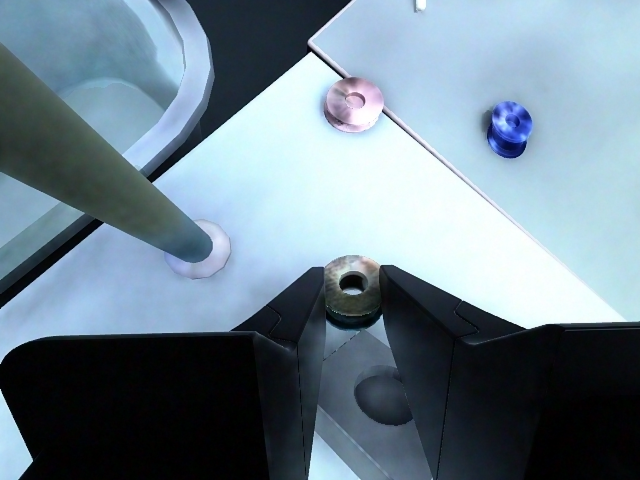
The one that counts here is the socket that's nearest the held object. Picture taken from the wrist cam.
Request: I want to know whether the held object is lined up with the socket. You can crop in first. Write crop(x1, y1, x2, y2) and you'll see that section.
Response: crop(280, 240, 500, 460)
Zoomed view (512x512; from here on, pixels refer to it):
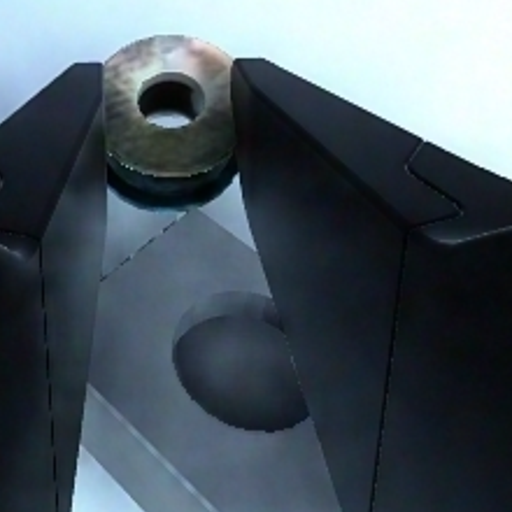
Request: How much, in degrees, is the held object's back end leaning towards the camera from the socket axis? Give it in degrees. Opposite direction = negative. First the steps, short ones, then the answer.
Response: If it were straight, the held object would be seen about 47° from end-on
It's seen about 30° from end-on
Its back end leans 47 - 30 = 17° nearer to the camera, so its leading end points further from the camera
Final answer: 17
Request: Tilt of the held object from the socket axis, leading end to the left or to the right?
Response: right
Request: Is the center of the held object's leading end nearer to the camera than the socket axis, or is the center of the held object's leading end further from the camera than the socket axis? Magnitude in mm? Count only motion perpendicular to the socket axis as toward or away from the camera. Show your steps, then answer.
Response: Leading end at (166, 143), socket at (249, 355)
Gap along the axis ≈ 33.2 mm
Pushed straight in, it lands at (149, 287)
Its miss has a component of 41.9 px further from the camera
Scale that way ≈ 5.24 px/mm
Offset = 41.9 / 5.24 = 8.0 mm
Final answer: 8.0 mm further
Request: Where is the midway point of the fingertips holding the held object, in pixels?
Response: (159, 98)
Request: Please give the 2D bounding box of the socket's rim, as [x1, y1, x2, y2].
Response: [171, 290, 328, 431]
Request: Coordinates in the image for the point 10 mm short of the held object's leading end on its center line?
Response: (165, 106)
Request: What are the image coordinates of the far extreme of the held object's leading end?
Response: (179, 79)
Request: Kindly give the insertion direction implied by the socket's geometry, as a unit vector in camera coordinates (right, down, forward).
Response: [-0.04, 0.83, 0.55]
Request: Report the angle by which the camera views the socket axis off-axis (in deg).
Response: 35
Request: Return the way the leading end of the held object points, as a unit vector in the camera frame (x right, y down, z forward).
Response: [0.09, 0.64, 0.77]
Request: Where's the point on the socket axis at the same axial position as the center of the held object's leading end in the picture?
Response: (284, 209)
